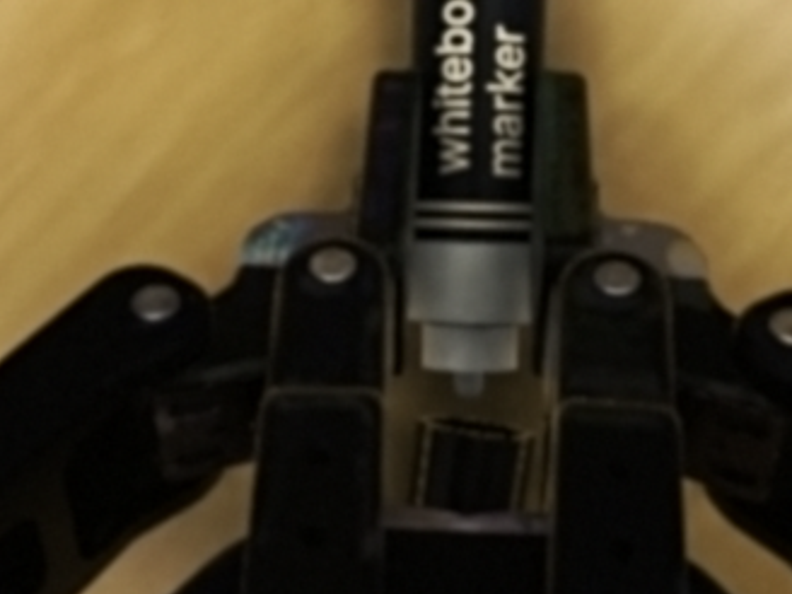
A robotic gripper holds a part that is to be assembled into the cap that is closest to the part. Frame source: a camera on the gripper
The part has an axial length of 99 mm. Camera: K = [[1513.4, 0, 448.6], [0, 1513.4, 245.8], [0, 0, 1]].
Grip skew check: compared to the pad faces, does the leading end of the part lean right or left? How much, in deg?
1° right

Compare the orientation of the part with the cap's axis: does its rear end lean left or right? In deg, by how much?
7° left

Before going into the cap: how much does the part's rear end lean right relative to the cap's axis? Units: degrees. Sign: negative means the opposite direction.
-7

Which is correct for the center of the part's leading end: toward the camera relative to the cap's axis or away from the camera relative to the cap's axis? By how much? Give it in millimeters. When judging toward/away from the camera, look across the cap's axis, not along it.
Unclear from this view: somewhere between 11 mm toward and 0 mm. I'd look again from closer, or from another side.

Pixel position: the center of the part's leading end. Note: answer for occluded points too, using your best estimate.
(468, 398)

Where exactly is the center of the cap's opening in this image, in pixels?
(476, 426)

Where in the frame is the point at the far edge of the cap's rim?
(477, 420)

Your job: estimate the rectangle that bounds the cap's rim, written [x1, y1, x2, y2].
[428, 417, 524, 436]

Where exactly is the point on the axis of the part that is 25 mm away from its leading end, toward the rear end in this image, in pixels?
(473, 214)

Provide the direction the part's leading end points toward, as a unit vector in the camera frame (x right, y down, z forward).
[-0.03, 1.00, 0.01]

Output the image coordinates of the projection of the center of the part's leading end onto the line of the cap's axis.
(480, 398)

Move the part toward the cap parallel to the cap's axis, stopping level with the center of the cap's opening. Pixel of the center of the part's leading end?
(464, 426)

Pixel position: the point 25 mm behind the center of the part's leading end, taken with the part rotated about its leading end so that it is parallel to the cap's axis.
(494, 216)
